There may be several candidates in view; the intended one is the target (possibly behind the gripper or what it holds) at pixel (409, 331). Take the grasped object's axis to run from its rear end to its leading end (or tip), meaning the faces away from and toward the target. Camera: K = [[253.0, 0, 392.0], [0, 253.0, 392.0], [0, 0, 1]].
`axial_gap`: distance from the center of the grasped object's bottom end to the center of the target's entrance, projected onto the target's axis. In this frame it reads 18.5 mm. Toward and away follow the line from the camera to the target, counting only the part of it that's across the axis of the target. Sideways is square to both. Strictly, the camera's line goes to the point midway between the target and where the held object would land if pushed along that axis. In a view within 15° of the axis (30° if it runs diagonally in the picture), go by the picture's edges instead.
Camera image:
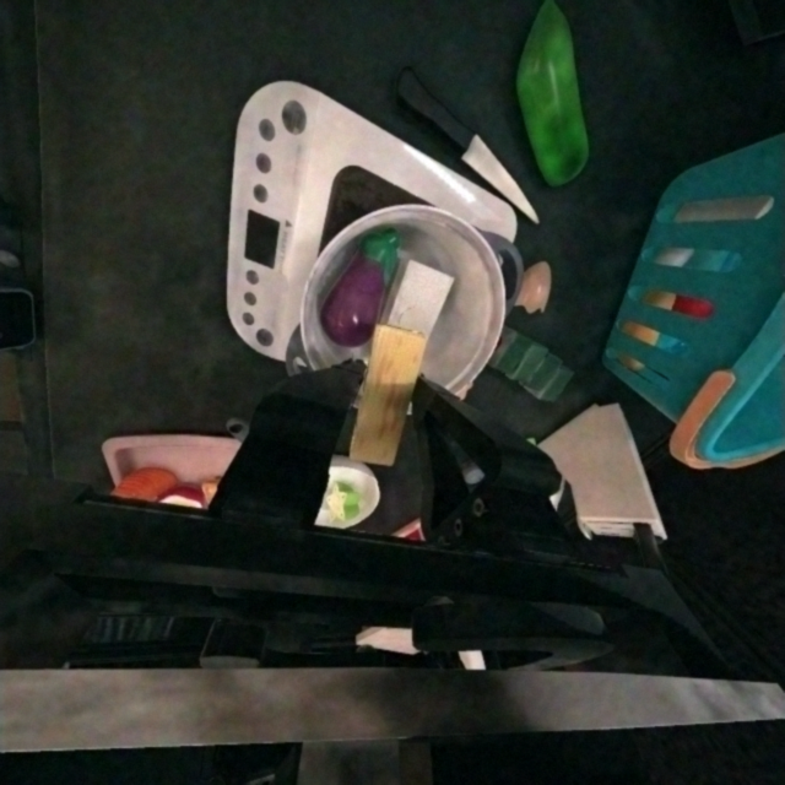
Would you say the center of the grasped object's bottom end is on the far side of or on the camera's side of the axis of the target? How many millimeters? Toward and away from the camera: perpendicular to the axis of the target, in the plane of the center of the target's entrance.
Far side, 20 mm
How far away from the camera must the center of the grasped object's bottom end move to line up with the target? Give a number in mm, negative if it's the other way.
-20
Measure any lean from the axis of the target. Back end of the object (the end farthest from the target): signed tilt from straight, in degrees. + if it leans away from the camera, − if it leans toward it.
-13°
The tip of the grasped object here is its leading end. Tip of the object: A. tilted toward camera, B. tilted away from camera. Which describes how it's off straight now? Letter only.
B
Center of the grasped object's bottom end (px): (384, 396)
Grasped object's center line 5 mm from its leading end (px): (385, 399)
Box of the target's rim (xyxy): [304, 208, 503, 412]
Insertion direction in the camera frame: [-0.19, -0.52, 0.83]
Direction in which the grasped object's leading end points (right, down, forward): [-0.12, -0.32, 0.94]
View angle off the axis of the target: 23°
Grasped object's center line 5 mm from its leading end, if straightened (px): (385, 400)
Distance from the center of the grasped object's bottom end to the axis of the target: 34 mm
